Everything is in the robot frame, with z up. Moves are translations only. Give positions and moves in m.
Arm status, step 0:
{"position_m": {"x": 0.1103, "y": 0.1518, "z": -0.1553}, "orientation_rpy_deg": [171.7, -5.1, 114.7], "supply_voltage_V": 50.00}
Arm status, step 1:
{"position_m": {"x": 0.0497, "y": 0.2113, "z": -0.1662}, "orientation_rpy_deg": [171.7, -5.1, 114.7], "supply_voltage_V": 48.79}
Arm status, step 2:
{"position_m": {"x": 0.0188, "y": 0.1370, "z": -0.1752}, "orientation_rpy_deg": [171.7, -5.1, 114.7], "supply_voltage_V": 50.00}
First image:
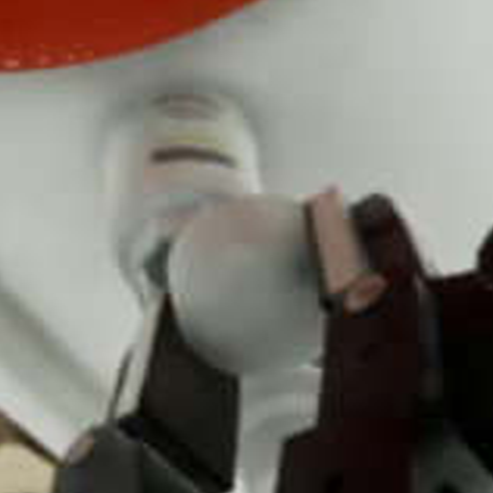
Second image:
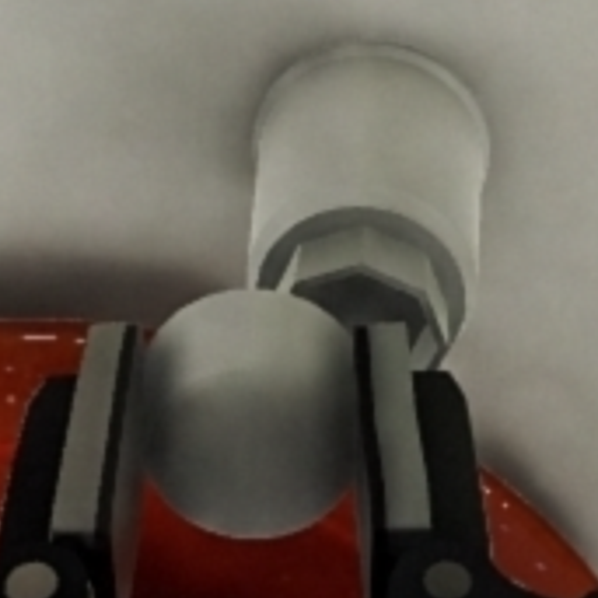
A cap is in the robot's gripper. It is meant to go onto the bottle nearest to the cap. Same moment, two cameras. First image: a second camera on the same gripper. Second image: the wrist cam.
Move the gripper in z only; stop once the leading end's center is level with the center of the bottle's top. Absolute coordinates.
{"x": 0.0188, "y": 0.1370, "z": -0.1861}

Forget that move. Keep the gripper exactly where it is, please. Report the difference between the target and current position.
{"x": 0.0000, "y": 0.0000, "z": 0.0000}

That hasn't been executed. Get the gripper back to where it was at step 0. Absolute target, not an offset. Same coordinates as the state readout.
{"x": 0.1103, "y": 0.1518, "z": -0.1553}
